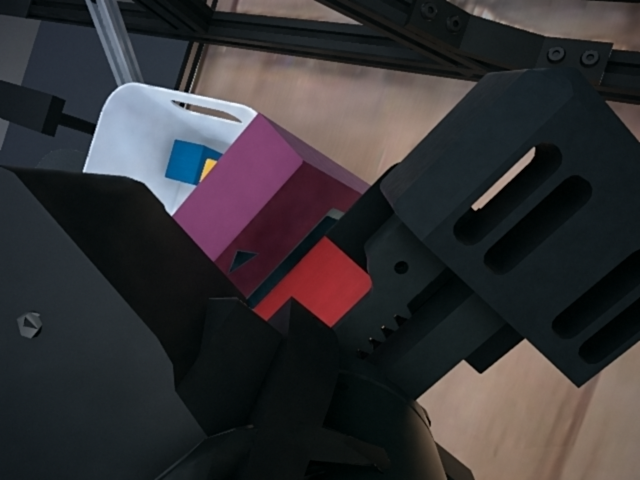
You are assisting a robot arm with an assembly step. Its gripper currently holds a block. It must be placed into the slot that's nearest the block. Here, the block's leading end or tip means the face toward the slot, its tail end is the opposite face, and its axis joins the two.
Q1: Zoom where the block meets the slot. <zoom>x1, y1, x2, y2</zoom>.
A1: <zoom>160, 150, 380, 370</zoom>
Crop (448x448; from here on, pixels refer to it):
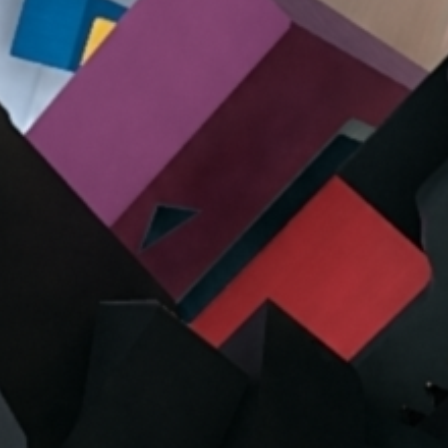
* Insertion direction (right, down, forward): [-0.60, -0.71, 0.38]
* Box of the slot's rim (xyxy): [155, 133, 368, 326]

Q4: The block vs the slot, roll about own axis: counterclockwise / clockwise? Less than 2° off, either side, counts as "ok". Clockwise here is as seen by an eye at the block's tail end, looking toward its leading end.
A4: ok
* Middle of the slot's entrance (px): (261, 235)
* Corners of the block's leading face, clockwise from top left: (362, 144), (389, 154), (202, 345), (164, 348)
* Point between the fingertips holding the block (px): (317, 295)
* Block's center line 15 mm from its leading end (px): (320, 305)

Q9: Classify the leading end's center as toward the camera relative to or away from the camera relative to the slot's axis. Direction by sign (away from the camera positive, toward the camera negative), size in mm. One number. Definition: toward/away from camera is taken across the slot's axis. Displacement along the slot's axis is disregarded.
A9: -11.5
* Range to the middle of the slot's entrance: 21.3 cm
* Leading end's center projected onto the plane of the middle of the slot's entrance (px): (250, 218)
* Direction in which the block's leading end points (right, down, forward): [-0.61, -0.70, 0.37]

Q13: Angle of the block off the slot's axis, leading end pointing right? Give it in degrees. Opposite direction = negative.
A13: -0.5

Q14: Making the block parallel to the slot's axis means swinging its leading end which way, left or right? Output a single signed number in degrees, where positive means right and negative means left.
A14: +0.5
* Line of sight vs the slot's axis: 67.8°
